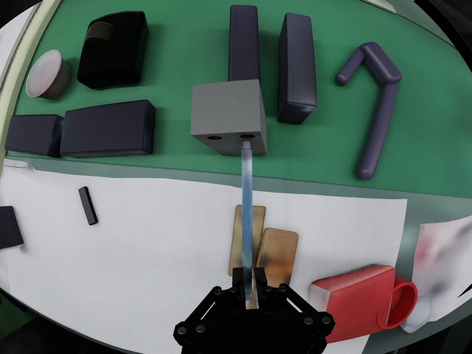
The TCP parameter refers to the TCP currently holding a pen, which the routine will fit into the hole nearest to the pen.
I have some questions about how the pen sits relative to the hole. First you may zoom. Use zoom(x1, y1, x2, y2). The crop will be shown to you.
zoom(200, 100, 300, 200)
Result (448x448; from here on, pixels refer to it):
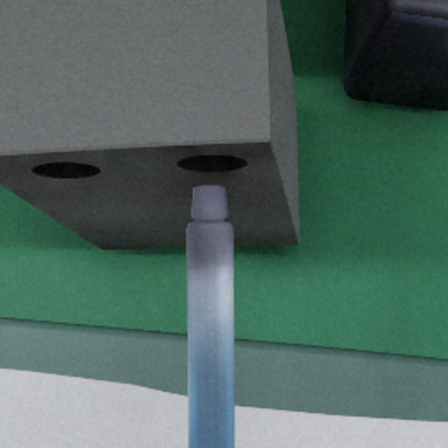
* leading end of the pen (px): (209, 187)
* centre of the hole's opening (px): (212, 163)
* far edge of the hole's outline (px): (212, 172)
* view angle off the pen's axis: 81°
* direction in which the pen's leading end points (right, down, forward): [-0.01, -1.00, 0.00]
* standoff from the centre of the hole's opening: 4.3 mm
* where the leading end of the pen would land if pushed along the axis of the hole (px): (209, 163)
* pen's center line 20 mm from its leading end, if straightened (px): (210, 302)
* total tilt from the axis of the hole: 3°
